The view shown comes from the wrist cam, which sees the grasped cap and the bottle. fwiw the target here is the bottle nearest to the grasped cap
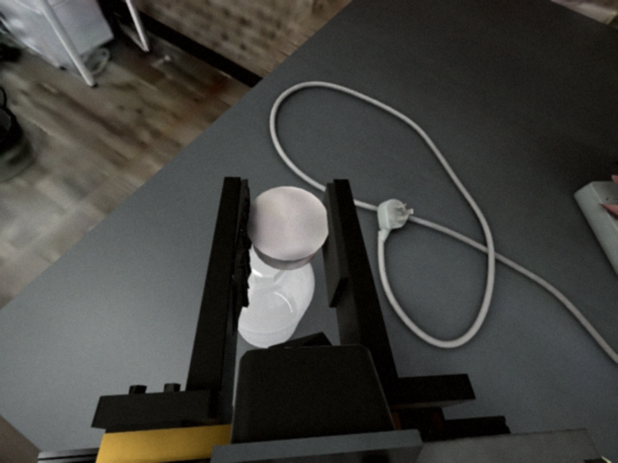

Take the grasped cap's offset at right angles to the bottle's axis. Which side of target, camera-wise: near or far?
Near.

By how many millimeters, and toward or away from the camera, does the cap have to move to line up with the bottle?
3.2 mm away from the camera.

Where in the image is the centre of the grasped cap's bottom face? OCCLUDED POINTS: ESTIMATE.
[286, 237]

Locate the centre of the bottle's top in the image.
[264, 255]

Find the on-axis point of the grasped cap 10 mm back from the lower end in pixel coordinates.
[287, 228]

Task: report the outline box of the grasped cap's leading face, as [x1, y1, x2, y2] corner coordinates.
[251, 208, 320, 270]

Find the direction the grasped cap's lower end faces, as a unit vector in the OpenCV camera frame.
[-0.11, 0.44, 0.89]

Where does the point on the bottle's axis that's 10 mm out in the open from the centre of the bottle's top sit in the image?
[263, 249]

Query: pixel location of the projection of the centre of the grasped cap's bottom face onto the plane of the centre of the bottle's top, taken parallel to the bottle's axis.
[283, 261]

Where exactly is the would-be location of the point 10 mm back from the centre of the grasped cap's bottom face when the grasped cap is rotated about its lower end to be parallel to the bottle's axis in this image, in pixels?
[287, 228]
